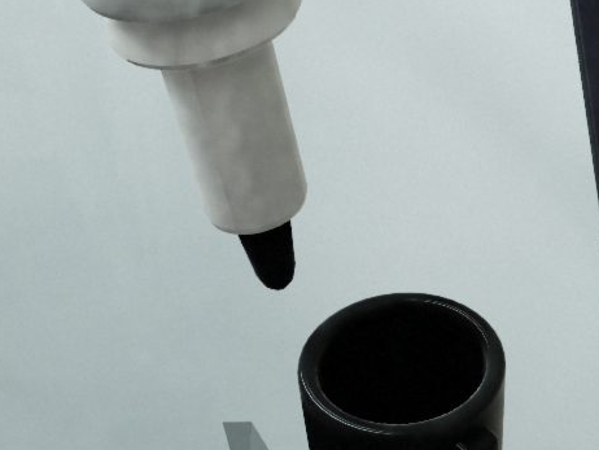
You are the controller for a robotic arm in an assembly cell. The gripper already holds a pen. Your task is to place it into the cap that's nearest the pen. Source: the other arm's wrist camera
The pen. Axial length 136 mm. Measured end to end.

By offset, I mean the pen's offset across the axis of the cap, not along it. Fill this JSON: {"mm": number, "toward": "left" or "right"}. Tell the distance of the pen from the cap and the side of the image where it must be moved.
{"mm": 8.1, "toward": "right"}
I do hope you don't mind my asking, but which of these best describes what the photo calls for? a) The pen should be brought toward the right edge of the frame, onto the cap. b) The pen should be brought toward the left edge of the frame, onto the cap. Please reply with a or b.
a
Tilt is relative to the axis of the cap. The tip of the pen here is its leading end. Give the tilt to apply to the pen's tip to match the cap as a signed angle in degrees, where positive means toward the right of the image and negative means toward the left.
-8°
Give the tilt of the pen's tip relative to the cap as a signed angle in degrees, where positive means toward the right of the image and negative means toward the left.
+8°
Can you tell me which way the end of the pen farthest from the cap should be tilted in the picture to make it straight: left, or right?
Right
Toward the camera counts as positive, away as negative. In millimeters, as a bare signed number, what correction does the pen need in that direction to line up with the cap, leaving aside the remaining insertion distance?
8.7
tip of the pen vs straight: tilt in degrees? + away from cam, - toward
-2°
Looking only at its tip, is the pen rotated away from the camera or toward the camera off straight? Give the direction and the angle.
Toward the camera, 2°
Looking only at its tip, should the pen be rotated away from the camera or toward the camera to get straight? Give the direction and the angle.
Away from the camera, 2°
